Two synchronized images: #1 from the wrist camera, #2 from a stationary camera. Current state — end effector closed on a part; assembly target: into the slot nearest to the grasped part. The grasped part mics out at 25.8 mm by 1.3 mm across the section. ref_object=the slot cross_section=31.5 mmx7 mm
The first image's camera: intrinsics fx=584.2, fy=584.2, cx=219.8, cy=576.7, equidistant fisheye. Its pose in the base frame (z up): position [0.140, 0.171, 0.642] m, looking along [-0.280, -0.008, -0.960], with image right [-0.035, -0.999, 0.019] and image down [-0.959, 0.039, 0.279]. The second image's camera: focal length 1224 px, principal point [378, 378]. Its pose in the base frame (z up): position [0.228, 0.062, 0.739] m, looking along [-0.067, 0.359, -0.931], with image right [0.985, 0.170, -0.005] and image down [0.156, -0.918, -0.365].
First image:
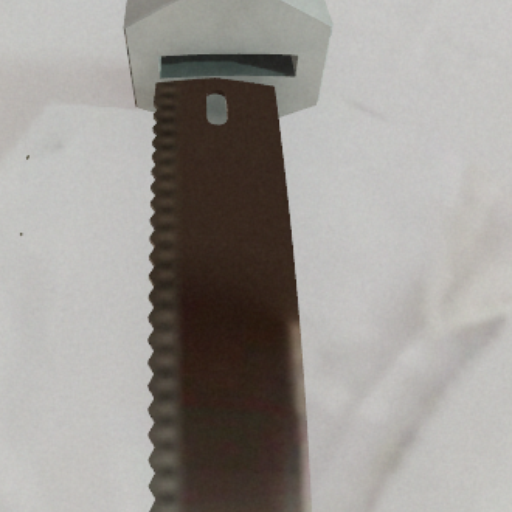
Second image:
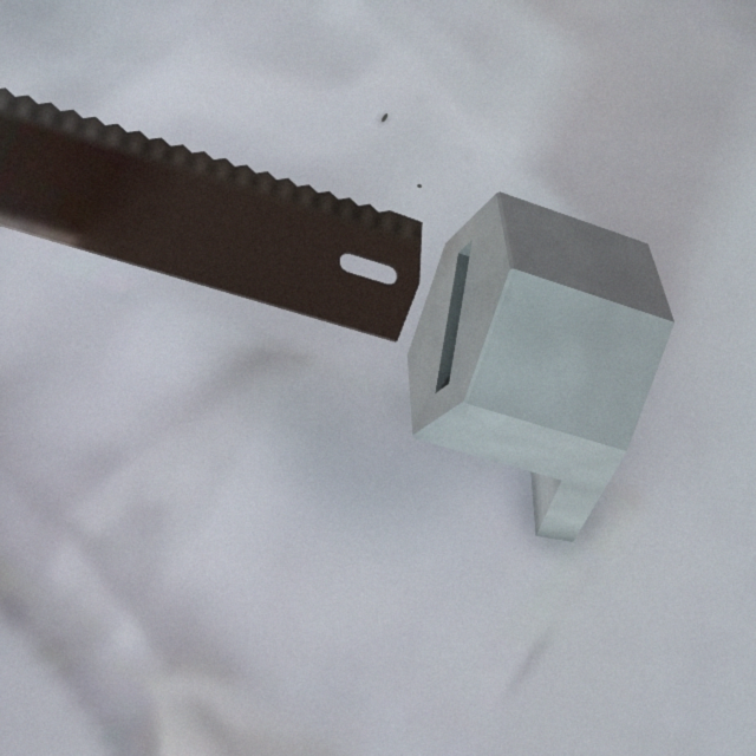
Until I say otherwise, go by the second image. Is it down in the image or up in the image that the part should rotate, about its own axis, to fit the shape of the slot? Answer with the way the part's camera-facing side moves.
Up
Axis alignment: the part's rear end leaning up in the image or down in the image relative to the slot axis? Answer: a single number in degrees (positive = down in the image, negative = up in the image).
1
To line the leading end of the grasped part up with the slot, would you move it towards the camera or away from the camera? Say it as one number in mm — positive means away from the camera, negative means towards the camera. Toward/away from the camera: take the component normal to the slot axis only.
0.4
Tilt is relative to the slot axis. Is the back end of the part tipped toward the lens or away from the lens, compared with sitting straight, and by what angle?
Away from the lens, 3°
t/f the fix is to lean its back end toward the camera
true
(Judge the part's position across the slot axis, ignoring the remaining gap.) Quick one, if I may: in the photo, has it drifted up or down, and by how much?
Up, 3.8 mm
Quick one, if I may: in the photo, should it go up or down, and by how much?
Down, 3.8 mm
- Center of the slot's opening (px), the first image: [228, 64]
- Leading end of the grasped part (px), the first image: [215, 79]
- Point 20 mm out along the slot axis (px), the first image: [232, 114]
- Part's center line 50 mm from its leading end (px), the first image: [222, 253]
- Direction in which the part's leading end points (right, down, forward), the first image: [-0.03, -1.00, 0.03]
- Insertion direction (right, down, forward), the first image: [-0.04, -1.00, 0.08]
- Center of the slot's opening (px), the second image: [453, 315]
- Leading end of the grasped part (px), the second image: [418, 284]
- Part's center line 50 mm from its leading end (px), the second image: [170, 208]
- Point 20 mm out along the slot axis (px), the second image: [360, 286]
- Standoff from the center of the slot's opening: 9.0 mm
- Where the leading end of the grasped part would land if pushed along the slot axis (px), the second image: [460, 297]
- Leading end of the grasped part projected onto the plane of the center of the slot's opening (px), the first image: [213, 58]
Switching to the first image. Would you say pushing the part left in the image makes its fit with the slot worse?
Yes
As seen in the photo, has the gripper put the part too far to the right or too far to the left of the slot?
It has put it too far to the left.
